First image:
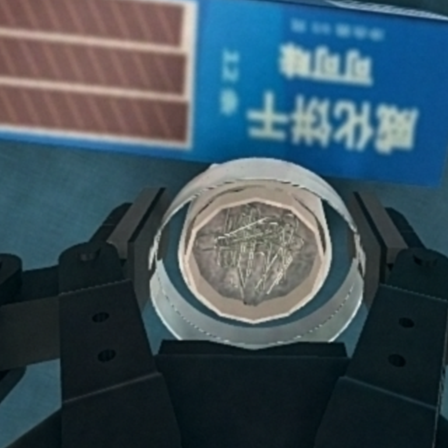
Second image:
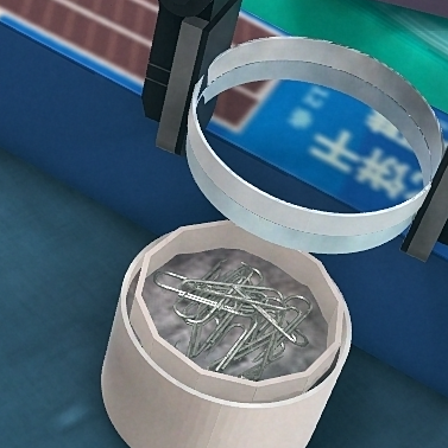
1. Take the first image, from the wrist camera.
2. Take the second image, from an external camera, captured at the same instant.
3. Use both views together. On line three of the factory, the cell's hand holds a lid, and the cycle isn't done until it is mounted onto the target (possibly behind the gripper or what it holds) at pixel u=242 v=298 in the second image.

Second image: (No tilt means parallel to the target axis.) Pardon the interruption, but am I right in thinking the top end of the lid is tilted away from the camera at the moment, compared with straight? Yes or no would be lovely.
No
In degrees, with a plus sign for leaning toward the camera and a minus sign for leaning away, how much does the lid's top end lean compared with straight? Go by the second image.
+2°
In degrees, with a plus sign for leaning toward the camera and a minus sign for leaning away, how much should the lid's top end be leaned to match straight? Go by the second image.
-2°
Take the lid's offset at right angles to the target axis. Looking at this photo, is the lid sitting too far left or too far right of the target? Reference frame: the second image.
It's sitting too far right.
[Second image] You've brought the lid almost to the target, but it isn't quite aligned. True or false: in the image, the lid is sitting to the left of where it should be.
False
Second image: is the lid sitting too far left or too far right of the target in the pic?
too far right
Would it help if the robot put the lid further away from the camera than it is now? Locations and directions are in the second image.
No
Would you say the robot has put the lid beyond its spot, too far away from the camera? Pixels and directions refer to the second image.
Yes
